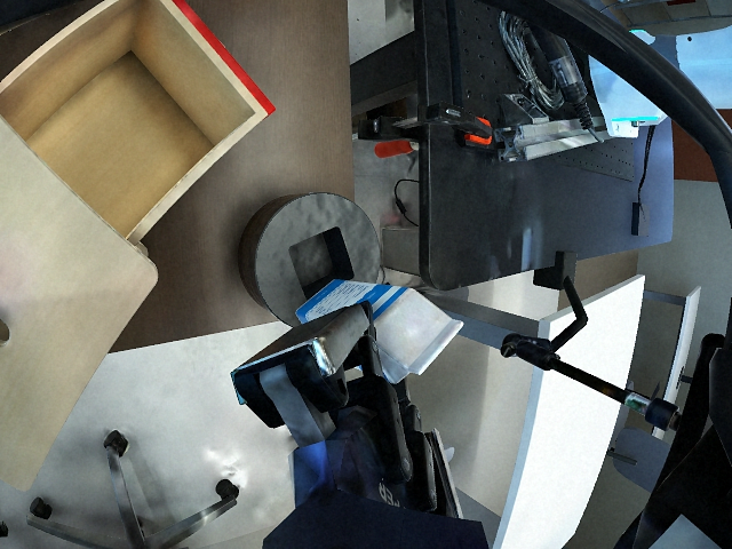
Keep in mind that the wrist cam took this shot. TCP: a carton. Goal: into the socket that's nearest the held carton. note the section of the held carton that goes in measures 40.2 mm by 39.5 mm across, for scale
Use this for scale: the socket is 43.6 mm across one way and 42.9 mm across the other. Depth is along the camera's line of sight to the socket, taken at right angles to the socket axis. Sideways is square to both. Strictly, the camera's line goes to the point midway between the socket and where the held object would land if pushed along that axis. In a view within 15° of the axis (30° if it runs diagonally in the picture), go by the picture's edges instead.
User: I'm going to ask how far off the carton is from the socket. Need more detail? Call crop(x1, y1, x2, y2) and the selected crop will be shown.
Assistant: crop(240, 140, 550, 450)
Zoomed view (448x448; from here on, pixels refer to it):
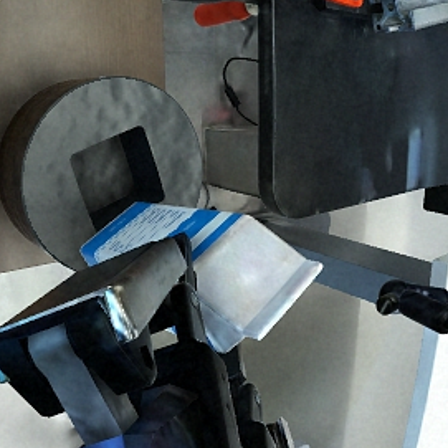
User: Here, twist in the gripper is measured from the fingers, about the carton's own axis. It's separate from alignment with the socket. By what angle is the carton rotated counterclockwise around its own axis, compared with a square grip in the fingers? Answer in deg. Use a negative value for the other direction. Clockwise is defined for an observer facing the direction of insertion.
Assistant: -2
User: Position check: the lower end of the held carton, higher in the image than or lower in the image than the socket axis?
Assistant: lower
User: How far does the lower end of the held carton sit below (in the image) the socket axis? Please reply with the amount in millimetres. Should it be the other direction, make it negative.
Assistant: 33
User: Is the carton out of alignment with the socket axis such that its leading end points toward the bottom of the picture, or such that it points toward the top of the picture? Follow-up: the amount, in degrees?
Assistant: 6 degrees down
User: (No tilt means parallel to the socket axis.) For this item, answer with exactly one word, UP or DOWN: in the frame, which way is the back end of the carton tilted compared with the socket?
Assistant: UP
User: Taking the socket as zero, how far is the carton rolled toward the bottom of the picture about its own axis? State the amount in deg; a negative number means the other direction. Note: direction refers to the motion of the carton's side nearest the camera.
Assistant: 10
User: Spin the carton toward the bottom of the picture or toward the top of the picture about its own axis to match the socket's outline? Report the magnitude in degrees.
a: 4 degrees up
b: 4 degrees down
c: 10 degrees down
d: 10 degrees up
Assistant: d
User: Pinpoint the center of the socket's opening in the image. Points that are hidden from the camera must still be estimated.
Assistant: (119, 179)
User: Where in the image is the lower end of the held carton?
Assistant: (126, 255)
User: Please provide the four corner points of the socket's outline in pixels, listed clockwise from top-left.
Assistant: (67, 156), (143, 123), (166, 199), (96, 235)
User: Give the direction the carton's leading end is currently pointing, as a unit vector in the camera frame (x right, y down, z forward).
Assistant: [-0.60, -0.05, 0.80]
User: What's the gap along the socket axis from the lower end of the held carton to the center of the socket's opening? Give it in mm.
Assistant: 15 mm
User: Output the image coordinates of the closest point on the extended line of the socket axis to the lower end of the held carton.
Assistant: (134, 183)
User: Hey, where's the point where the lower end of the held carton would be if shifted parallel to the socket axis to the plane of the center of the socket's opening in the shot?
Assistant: (112, 247)
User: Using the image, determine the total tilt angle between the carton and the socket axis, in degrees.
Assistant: 6
